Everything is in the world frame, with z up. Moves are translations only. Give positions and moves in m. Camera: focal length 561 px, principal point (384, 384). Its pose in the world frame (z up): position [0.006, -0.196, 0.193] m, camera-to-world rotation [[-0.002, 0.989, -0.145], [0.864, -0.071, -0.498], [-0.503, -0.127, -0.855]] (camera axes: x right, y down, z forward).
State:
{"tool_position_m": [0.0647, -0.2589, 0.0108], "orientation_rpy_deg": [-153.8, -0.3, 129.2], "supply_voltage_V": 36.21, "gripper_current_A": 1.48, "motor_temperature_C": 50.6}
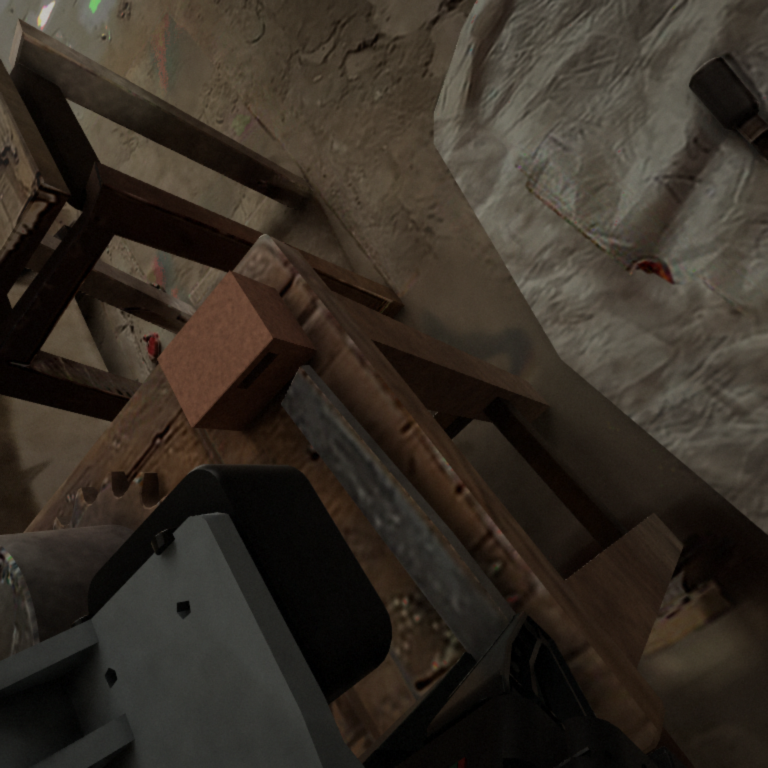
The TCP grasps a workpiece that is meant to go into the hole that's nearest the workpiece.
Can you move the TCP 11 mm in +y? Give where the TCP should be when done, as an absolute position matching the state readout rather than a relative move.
[0.0647, -0.2479, 0.0108]
